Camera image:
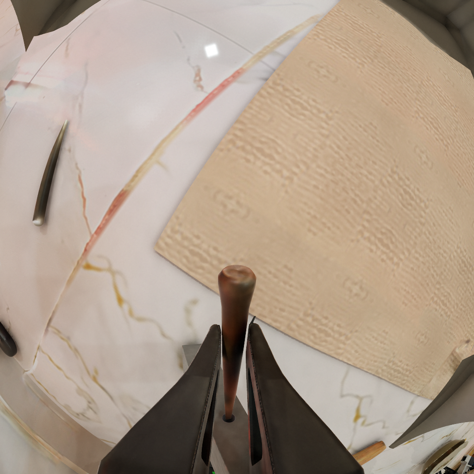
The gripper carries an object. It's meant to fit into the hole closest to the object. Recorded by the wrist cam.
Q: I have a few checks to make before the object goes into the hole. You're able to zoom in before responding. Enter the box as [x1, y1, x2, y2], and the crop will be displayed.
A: [190, 350, 290, 450]
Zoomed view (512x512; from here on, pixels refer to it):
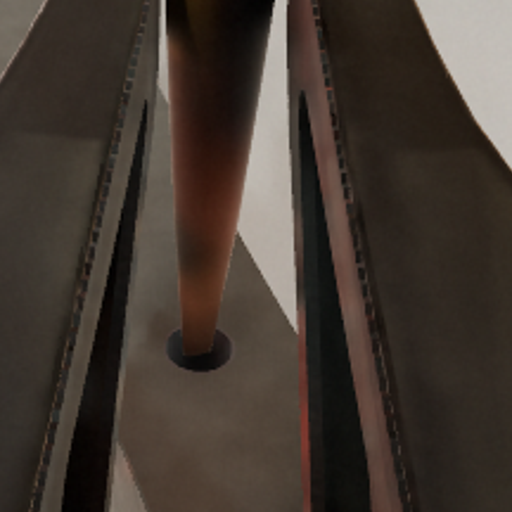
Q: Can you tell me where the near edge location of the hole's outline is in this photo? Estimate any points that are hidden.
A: [197, 371]
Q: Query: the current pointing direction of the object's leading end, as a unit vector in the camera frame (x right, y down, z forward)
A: [-0.06, 0.95, 0.30]
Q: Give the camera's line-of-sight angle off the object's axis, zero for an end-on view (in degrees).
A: 27
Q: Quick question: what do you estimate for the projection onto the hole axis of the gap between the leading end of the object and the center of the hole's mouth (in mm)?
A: 1
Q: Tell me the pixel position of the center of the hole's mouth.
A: [199, 348]
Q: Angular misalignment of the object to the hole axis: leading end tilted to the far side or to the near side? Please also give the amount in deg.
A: 12° to the far side
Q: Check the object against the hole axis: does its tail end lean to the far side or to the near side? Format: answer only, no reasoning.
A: near side
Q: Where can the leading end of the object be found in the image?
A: [197, 353]
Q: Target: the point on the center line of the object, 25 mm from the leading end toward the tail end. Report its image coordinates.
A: [204, 259]
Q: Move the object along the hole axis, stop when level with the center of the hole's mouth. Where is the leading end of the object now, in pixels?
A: [196, 359]
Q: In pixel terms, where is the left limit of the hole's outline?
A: [165, 345]
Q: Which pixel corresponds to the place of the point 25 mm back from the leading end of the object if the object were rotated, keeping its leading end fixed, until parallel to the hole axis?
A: [205, 226]
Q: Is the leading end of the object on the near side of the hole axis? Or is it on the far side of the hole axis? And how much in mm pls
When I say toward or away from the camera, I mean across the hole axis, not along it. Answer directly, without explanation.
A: 2 mm to the near side
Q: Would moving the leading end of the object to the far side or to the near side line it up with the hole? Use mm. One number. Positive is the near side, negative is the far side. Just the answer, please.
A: -2
